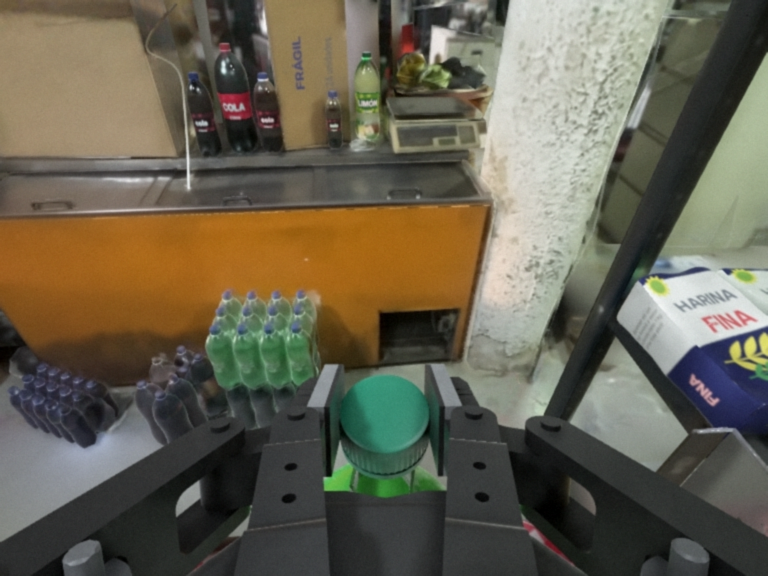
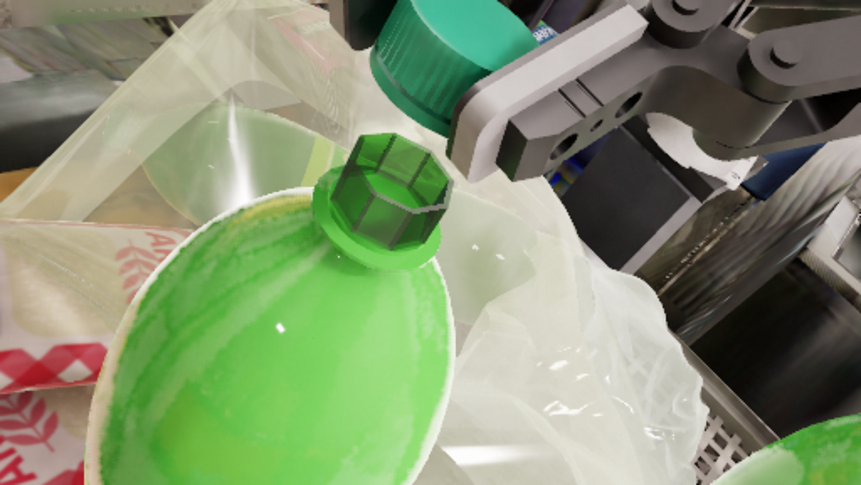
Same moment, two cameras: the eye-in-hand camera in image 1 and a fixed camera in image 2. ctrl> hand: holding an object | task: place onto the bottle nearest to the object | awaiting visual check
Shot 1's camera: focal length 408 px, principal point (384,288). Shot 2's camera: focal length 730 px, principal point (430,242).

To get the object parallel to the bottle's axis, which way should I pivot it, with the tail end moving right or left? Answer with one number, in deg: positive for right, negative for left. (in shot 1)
1

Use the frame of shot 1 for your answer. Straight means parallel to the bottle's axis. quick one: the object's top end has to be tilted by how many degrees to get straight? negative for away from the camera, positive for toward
-2°

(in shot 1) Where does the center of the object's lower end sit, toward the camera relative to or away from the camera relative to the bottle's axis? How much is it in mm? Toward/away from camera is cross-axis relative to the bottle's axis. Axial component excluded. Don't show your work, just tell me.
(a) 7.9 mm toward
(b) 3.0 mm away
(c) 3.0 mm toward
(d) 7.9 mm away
b

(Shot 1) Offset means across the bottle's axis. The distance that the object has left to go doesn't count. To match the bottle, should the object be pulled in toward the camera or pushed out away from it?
Pulled in
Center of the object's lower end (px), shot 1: (384,435)
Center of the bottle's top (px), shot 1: (382,477)
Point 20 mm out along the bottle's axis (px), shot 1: (383,449)
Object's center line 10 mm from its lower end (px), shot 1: (384,420)
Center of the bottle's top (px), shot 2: (403,170)
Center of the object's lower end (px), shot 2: (440,89)
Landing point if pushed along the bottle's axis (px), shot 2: (393,172)
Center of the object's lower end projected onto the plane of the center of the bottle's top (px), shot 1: (383,470)

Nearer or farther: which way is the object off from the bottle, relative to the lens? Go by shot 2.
Nearer

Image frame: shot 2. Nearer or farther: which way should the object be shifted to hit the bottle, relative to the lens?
Farther

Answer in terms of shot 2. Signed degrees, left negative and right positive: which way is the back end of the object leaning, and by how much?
+2°

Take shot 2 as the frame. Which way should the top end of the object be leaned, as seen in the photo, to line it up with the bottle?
Left
